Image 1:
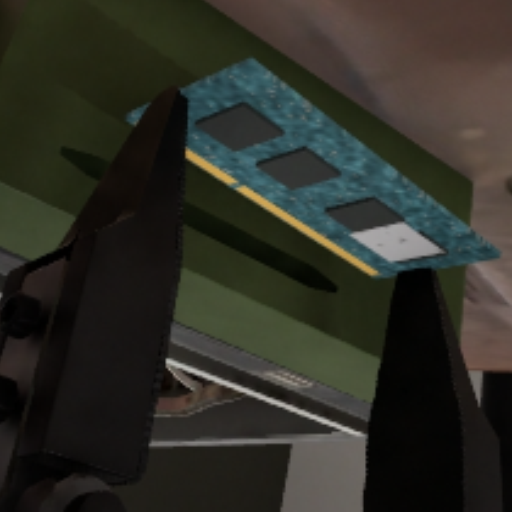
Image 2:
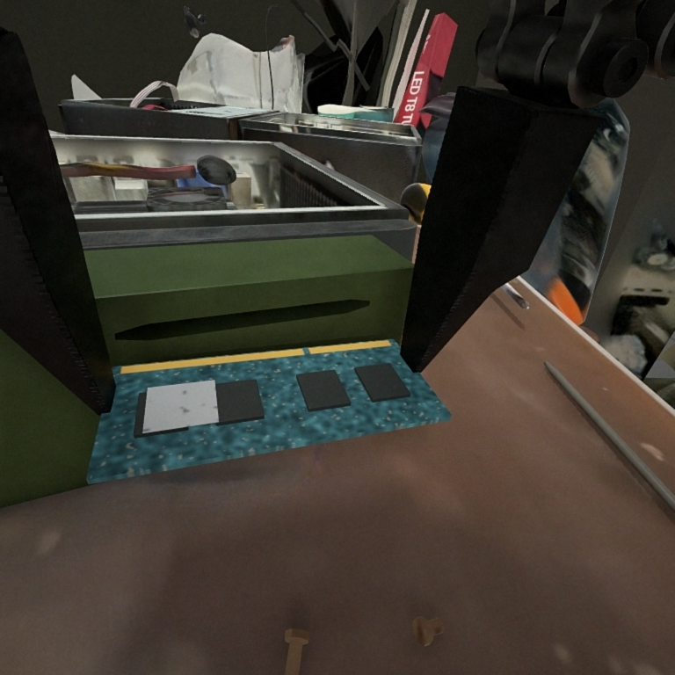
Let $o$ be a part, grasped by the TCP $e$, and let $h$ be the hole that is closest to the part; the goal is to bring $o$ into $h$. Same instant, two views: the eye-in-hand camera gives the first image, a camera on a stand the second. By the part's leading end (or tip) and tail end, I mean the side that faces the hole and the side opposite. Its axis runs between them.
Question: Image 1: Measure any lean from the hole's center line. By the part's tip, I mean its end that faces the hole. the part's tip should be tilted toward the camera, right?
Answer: no

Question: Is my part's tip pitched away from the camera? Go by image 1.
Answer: No.

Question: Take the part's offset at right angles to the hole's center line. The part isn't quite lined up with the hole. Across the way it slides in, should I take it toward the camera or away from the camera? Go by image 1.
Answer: toward

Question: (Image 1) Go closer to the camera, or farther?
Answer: Closer.

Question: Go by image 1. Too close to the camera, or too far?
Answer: Too far.

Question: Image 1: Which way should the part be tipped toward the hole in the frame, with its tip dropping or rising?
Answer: dropping

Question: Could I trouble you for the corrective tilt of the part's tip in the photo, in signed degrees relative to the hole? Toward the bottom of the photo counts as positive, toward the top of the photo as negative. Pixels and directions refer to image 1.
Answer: +4°

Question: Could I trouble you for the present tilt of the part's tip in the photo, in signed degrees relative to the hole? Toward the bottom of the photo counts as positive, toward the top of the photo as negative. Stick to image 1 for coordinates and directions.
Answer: -4°
